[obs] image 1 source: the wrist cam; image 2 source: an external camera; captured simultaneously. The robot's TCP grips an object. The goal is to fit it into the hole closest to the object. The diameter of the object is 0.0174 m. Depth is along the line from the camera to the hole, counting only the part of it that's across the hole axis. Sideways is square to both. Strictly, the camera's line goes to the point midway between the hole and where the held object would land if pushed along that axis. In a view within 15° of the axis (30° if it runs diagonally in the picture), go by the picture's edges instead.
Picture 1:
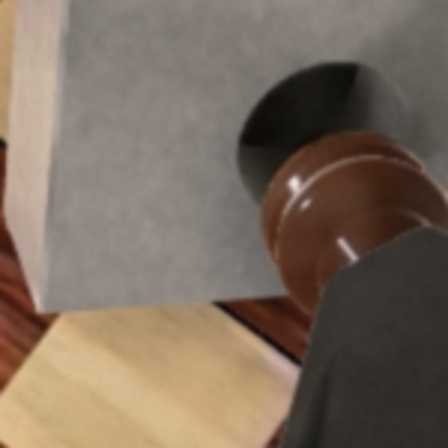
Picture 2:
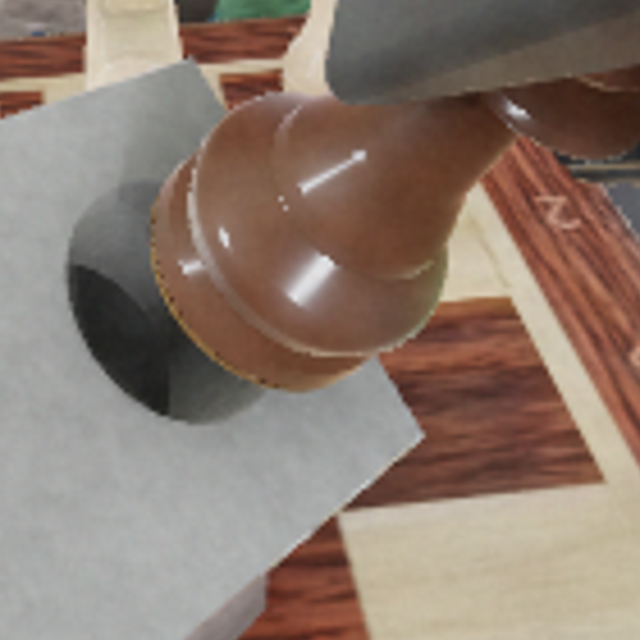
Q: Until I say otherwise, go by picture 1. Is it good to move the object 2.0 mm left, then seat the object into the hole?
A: No. That move goes the wrong way. Swing the object's rear end 6° away from the camera, pivoting on its leading end. Move the object 2.0 mm right. Then slide it straight in.
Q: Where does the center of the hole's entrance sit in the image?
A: [325, 143]
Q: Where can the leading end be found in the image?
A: [346, 211]
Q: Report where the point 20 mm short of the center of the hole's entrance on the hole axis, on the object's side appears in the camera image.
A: [396, 250]
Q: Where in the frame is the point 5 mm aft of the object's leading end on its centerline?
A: [361, 235]
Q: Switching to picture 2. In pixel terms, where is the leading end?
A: [267, 265]
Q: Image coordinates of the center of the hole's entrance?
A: [179, 296]
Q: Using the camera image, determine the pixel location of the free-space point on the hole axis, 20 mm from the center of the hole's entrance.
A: [361, 174]
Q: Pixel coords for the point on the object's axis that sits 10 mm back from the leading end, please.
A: [354, 191]
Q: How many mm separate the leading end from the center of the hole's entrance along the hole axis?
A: 10.5 mm
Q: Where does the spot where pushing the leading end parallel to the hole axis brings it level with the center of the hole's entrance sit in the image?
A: [178, 321]
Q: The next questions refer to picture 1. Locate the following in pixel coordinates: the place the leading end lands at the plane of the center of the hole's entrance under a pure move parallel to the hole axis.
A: [311, 157]
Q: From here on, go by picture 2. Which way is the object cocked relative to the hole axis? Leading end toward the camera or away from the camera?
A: away
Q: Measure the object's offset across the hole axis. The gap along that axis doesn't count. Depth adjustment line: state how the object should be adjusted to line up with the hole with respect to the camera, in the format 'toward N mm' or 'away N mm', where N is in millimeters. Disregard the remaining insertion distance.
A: away 1.4 mm
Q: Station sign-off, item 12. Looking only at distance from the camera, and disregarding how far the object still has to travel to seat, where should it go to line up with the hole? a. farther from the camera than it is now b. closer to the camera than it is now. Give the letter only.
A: a
